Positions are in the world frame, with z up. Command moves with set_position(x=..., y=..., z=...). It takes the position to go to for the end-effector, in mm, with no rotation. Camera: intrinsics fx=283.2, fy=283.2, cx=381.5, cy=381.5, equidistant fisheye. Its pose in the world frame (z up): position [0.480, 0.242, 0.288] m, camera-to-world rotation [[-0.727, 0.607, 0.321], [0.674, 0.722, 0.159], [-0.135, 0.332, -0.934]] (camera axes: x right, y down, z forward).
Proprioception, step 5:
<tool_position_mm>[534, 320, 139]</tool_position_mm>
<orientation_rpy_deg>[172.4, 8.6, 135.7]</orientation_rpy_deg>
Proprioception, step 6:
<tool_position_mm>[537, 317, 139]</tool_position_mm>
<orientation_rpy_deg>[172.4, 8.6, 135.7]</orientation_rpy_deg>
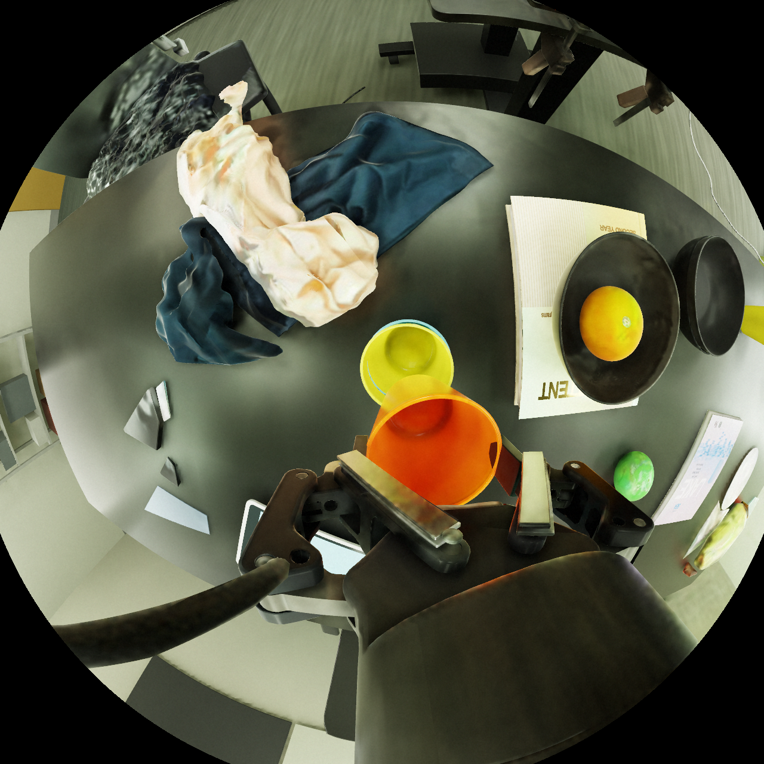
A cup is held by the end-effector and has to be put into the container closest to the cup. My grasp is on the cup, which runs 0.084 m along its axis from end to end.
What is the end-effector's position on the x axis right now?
537

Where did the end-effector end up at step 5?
[534, 320, 139]

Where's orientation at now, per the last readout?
[172.4, 8.6, 135.7]

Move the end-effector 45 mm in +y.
set_position(x=537, y=362, z=139)
